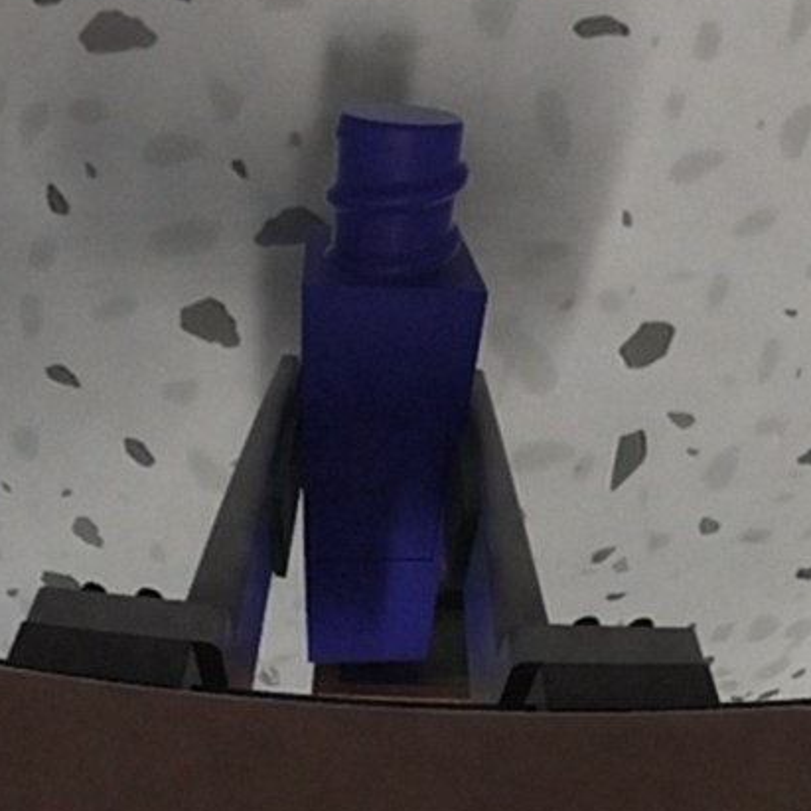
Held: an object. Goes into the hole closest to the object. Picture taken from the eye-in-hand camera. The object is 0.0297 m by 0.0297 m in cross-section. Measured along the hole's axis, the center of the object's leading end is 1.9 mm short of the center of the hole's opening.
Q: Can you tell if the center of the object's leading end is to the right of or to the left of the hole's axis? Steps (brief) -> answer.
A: Leading end at [363, 616], hole at [416, 623]
Gap along the axis ≈ 1.9 mm
Pushed straight in, it lands at [363, 620]
Its miss has a component of 53.6 px to the left
Scale that way ≈ 3.72 px/mm
Offset = 53.6 / 3.72 = 14.4 mm
So: Left
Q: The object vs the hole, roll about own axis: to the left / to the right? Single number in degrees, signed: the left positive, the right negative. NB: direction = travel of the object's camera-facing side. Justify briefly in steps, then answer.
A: Across its leading end, its midline runs from [307, 616] to [418, 615]
Matched to the hole, that would run from [308, 613] to [419, 618]
So it's rolled about 5° to the right
So: -5
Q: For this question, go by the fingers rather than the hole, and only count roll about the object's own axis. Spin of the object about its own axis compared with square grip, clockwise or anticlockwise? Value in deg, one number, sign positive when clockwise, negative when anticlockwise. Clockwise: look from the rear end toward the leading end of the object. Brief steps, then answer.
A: Across its leading end, its midline runs from [307, 616] to [418, 615]
Square in the fingers, that would run from [308, 612] to [419, 619]
So it's rolled about 6° anticlockwise
So: -6
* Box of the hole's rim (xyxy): [353, 575, 481, 676]
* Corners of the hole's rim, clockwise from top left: [358, 575], [472, 581], [481, 676], [353, 671]
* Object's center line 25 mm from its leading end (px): [367, 551]
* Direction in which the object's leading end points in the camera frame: [-0.10, 0.74, 0.67]
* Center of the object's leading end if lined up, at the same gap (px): [417, 619]
